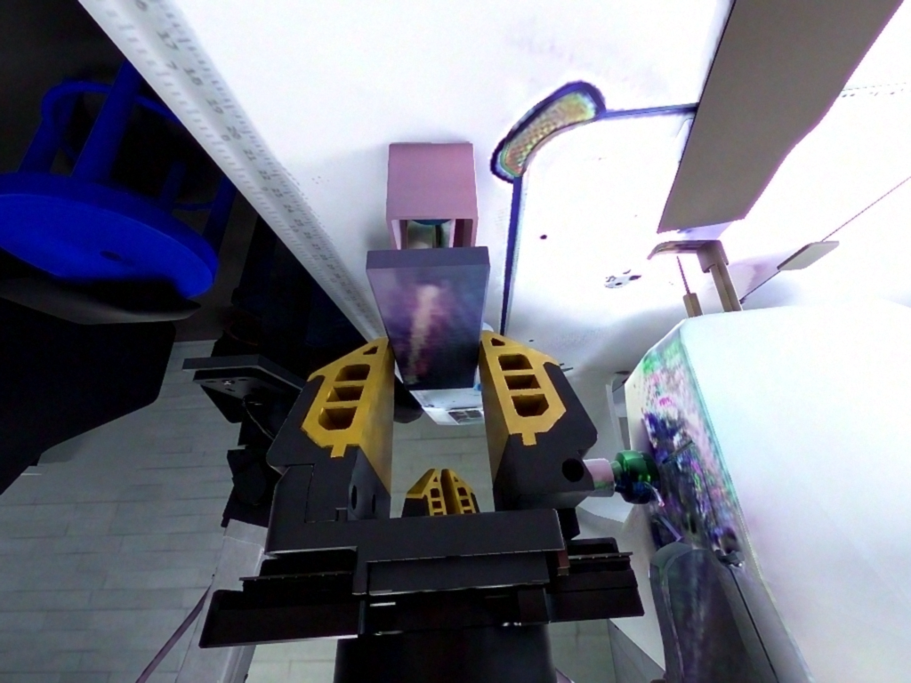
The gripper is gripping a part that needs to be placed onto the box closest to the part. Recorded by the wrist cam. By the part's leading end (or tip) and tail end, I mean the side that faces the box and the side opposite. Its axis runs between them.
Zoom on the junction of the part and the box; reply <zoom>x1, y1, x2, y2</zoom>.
<zoom>240, 80, 570, 410</zoom>
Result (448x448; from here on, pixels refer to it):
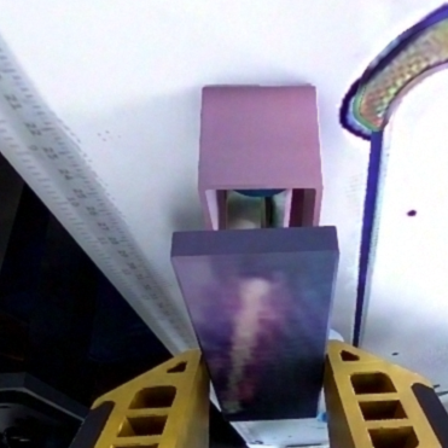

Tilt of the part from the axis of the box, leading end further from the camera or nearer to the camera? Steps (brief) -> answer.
Leading end at [265, 340]
10 mm back along its center line: [265, 368]
If it were straight, that would be at [265, 370]
The difference has a component of 1.4 px nearer to the camera
At about 1.14 px/mm, that's 1.4 / 1.14 = 1.2 mm
Its tail end leans asin(1.2 / 10) = 7° that way, so its leading end points further from the camera
So: further

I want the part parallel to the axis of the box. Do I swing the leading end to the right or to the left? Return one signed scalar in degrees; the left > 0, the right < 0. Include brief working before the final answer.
Leading end at [265, 340]
10 mm back along its center line: [265, 368]
If it were straight, that would be at [265, 370]
The difference has a component of 0.4 px to the right
At about 3.35 px/mm, that's 0.4 / 3.35 = 0.1 mm
Its tail end leans asin(0.1 / 10) = 1° that way, so its leading end points to the left
So: -1

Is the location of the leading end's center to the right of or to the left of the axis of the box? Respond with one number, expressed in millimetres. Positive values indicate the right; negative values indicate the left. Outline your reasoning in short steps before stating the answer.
Leading end at [265, 340], box at [265, 277]
Gap along the axis ≈ 28.3 mm
Pushed straight on, it lands at [263, 261]
Its miss has a component of 1.2 px to the left
Scale that way ≈ 2.96 px/mm
Offset = 1.2 / 2.96 = 0.4 mm
So: -0.4

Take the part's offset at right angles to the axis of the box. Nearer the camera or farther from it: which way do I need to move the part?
Farther from it.

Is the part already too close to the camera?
Yes

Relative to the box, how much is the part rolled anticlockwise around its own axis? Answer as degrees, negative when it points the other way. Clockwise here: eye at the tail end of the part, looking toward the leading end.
1
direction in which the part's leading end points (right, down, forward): [-0.05, -0.88, 0.48]
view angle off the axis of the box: 59°
